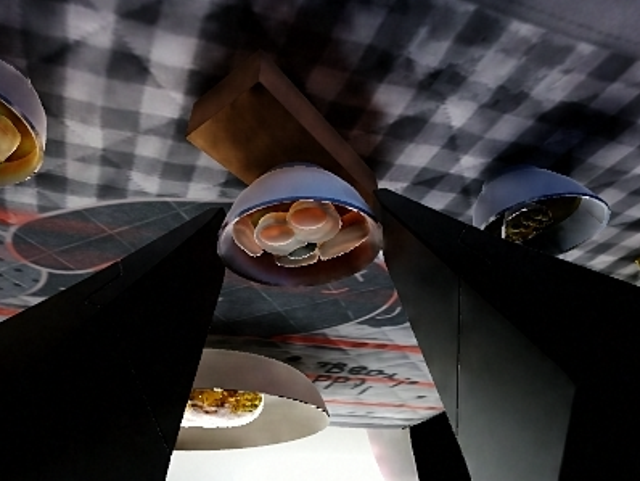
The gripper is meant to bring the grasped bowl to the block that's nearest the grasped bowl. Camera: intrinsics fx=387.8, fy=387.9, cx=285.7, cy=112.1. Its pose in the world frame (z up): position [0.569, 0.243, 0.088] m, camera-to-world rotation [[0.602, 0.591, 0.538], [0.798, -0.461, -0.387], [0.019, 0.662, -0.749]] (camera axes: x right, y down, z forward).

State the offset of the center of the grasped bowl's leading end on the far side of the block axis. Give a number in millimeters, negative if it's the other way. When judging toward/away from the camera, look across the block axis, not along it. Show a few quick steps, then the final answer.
Leading end at (295, 186), block at (295, 176)
Gap along the axis ≈ 1.2 mm
Pushed straight on, it lands at (295, 183)
Its miss has a component of 6.3 px to the far side
Scale that way ≈ 2.15 px/mm
Offset = 6.3 / 2.15 = 2.9 mm
Answer: 2.9

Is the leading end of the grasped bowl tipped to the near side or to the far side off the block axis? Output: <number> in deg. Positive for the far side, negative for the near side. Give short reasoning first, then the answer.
If it were straight, the grasped bowl would be seen about 52° from end-on
It's seen about 52° from end-on
Its back end leans 52 - 52 = 0°
Answer: 0

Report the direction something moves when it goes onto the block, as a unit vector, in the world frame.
[0.00, 0.00, -1.00]

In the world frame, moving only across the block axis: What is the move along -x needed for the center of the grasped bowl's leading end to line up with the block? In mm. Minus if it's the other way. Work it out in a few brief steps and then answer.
Move right ≈ -0.1 mm, along [0.56, 0.83, 0.00]
Move to the far side ≈ -2.9 mm, along [0.83, -0.56, 0.00]
x: -0.1 × 0.56 + -2.9 × 0.83 = -2.5 mm
Answer: 2.5

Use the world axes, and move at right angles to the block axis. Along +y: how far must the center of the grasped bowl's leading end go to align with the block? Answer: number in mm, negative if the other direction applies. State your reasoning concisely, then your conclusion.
Move right ≈ -0.1 mm, along [0.56, 0.83, 0.00]
Move to the far side ≈ -2.9 mm, along [0.83, -0.56, 0.00]
y: -0.1 × 0.83 + -2.9 × -0.56 = 1.5 mm
Answer: 1.5

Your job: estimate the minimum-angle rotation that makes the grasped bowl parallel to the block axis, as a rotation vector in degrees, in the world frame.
[1, 0, 0]

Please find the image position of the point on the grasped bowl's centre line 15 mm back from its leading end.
(298, 231)

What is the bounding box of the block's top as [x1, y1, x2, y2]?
[177, 81, 390, 239]

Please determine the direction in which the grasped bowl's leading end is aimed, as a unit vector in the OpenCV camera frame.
[-0.03, -0.66, 0.75]
